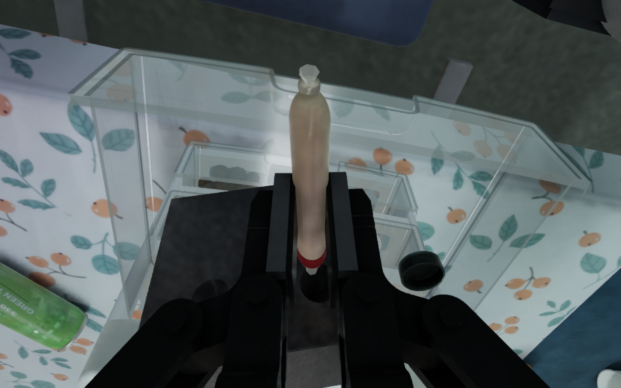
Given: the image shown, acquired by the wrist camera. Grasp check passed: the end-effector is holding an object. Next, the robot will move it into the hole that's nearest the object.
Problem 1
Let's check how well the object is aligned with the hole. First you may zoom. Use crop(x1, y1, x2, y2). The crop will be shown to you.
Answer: crop(220, 160, 440, 380)
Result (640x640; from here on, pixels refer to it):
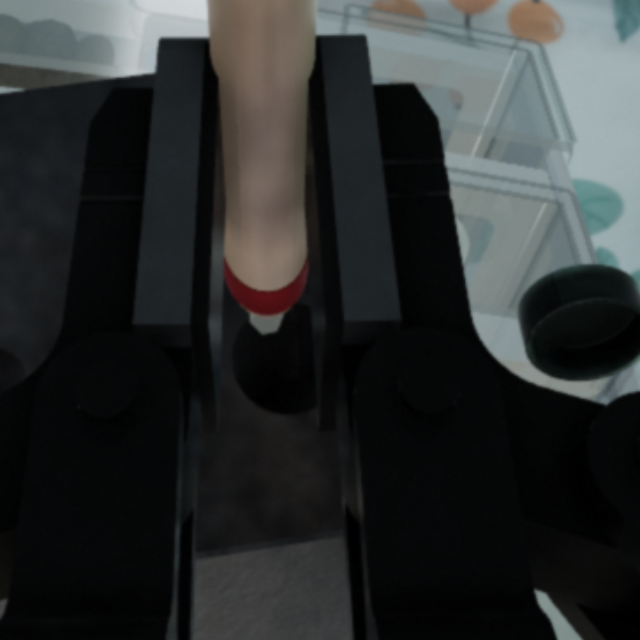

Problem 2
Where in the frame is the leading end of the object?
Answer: (266, 314)

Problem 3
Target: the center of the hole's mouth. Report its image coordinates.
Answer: (288, 355)

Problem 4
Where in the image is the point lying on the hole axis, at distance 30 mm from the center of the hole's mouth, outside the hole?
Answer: (273, 201)

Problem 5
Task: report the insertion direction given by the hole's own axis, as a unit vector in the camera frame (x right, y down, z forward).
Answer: [0.07, 0.78, 0.62]

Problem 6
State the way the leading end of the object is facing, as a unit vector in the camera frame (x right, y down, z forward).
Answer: [0.01, 0.66, 0.75]

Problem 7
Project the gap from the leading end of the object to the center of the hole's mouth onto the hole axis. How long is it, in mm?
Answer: 3.6 mm

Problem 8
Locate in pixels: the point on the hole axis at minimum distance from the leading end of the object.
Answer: (286, 338)

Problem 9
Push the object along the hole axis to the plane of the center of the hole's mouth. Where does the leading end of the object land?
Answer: (268, 330)

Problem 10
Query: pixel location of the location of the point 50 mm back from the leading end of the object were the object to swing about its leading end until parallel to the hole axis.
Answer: (235, 25)

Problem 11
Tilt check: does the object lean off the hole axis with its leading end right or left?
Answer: Left

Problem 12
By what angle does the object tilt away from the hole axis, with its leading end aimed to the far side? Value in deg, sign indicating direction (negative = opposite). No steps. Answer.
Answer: 11

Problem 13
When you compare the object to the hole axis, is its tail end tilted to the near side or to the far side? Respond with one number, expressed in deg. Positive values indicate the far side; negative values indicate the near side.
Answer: -11

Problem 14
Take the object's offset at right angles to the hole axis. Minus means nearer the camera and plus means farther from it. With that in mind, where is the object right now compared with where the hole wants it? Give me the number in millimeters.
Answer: +4.8 mm

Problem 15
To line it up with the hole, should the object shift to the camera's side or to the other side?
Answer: the camera's side
